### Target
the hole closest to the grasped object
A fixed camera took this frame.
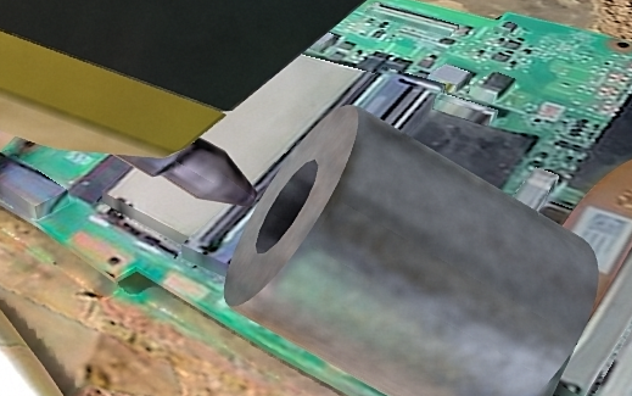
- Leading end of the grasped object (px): (252, 199)
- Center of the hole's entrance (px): (285, 207)
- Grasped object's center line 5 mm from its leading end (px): (214, 177)
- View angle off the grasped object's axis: 72.1°
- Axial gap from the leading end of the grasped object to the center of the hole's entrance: 4.0 mm
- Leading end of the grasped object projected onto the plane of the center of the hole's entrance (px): (283, 216)
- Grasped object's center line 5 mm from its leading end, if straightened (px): (213, 177)

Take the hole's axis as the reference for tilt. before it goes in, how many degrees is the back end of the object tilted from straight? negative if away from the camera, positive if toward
+5.2°

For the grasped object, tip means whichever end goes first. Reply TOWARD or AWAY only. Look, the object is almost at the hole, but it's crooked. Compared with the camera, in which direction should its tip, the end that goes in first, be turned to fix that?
TOWARD

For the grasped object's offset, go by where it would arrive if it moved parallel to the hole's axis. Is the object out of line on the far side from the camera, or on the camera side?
On the camera side, 1.3 mm.
